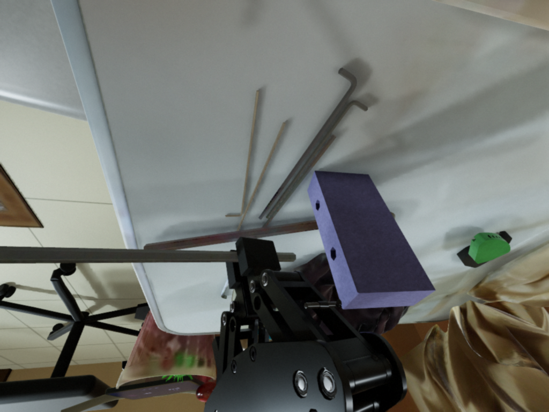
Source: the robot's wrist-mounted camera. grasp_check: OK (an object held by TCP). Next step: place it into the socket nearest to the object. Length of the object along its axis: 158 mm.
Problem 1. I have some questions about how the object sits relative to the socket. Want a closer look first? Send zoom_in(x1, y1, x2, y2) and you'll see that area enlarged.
zoom_in(260, 200, 360, 300)
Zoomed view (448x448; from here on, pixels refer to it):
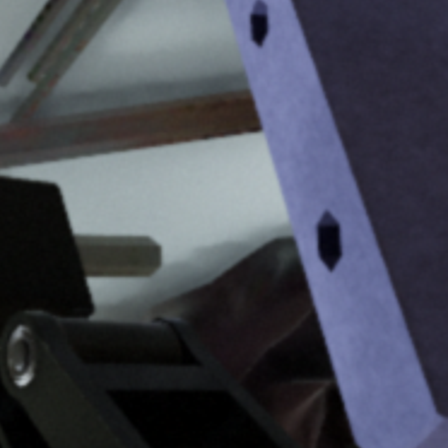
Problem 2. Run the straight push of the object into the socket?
No. Tilt the object's back end 24° away from the viewer, pivoting on its leading end. Shift the object 2.0 mm toward the top of the picture. Then push it straight in.
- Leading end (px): (152, 256)
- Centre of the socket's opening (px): (328, 240)
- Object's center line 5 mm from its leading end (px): (122, 256)
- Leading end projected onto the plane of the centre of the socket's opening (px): (330, 255)
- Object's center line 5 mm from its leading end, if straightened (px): (114, 256)
